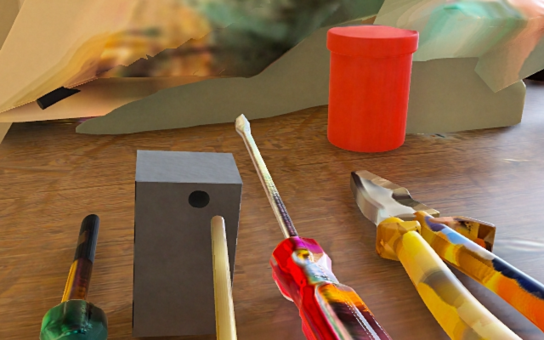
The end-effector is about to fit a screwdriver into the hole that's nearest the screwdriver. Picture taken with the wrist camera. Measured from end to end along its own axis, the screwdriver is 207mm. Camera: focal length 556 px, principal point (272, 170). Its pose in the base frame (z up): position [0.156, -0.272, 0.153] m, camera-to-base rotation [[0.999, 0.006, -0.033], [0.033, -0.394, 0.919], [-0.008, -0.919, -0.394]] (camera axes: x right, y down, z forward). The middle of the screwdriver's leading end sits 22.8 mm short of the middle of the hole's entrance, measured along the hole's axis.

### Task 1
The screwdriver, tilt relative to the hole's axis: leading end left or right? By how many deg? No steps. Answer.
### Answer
right, 6°

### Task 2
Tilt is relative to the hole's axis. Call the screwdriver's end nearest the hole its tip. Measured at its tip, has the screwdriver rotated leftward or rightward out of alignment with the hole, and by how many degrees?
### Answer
Rightward, 6°

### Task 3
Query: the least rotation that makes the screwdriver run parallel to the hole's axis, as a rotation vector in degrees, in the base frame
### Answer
[4, 1, 7]

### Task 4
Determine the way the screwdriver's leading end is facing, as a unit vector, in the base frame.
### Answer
[-0.11, 0.99, -0.07]

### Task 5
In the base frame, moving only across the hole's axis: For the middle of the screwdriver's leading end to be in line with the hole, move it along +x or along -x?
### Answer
-x

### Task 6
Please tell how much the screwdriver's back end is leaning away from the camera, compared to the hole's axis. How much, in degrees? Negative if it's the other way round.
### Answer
-5

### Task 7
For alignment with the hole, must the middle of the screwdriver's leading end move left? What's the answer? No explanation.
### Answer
yes

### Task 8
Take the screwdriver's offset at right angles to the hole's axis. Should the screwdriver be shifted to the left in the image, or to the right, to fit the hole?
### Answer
It should be shifted to the left.

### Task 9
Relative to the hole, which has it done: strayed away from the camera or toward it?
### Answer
toward

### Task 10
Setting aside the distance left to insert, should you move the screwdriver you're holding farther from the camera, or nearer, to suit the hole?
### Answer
Farther
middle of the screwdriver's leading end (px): (217, 221)
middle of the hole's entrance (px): (199, 199)
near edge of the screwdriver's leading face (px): (216, 214)
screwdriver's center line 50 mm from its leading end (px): (213, 306)
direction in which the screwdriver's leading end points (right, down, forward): [-0.07, -0.33, 0.94]
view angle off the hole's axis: 26°
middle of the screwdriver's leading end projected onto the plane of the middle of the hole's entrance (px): (210, 192)
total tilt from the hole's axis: 8°
